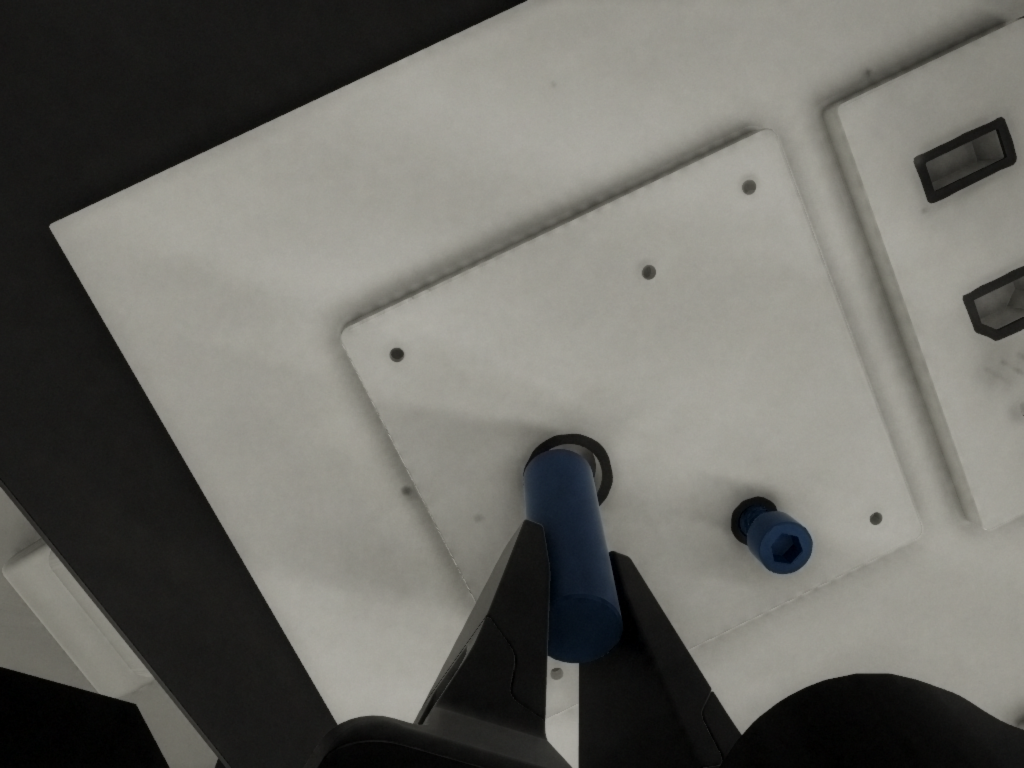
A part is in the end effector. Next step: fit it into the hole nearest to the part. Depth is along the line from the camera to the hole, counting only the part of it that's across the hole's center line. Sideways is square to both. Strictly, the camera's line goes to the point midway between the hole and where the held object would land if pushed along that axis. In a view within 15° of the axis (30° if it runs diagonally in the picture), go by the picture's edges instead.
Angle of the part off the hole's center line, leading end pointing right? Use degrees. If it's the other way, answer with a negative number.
+11

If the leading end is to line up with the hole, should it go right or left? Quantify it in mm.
Right, 2.0 mm

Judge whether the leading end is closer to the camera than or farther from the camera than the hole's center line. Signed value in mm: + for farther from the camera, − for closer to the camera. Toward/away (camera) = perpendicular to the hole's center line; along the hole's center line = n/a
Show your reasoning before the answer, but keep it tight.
Leading end at (557,478), hole at (567,478)
Gap along the axis ≈ 8.5 mm
Pushed straight in, it lands at (552,467)
Its miss has a component of 17.2 px closer to the camera
Scale that way ≈ 3.95 px/mm
Offset = 17.2 / 3.95 = 4.4 mm
Answer: -4.4

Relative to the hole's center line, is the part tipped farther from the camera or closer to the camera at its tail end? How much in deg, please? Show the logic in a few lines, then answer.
Leading end at (557,478)
30 mm back along its center line: (569,559)
If it were straight, that would be at (582,523)
The difference has a component of 27.3 px farther from the camera
At about 4.76 px/mm, that's 27.3 / 4.76 = 5.7 mm
Its tail end leans asin(5.7 / 30) = 11° that way, so its leading end points closer to the camera
Answer: Farther, 11°

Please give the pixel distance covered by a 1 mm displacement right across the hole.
4.1

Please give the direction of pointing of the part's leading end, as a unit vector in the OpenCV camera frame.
[-0.02, -0.44, 0.90]

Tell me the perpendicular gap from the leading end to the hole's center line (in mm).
4.8 mm
